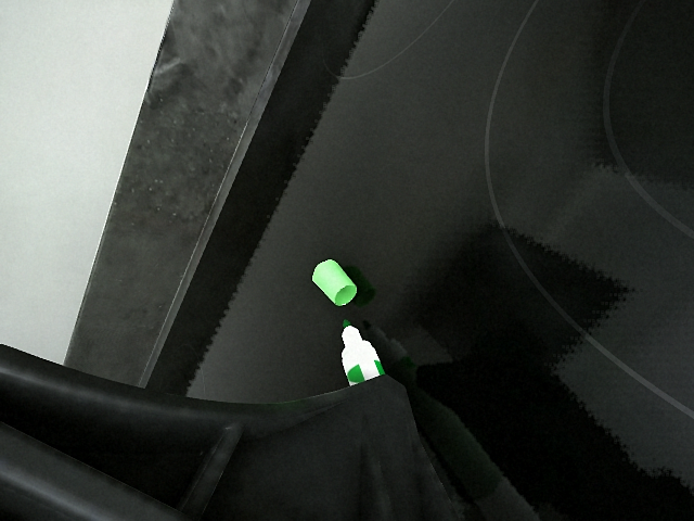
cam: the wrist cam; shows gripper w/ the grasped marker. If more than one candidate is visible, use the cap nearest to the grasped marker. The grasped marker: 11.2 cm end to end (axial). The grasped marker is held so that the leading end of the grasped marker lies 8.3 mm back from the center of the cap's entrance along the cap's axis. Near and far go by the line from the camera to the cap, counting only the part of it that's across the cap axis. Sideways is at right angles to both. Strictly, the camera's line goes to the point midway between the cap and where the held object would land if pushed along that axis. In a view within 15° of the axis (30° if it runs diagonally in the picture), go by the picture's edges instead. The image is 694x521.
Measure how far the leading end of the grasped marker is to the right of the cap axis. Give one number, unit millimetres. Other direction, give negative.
-9
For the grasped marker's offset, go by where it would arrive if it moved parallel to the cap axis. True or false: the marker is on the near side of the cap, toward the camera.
False
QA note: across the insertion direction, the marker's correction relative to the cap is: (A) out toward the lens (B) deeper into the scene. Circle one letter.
A
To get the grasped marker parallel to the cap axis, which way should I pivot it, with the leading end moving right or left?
left
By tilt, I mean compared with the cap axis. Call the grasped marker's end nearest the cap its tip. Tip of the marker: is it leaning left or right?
Right.
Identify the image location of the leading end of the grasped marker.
(345, 320)
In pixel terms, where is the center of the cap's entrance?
(345, 295)
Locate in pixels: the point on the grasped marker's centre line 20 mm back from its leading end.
(356, 351)
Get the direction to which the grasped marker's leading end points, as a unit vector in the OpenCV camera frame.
[-0.30, -0.63, 0.72]
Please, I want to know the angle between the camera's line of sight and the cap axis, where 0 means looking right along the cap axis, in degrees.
55
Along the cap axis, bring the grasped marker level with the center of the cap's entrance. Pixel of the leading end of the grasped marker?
(337, 310)
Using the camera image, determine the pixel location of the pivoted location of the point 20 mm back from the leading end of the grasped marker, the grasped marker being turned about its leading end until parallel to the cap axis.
(366, 346)
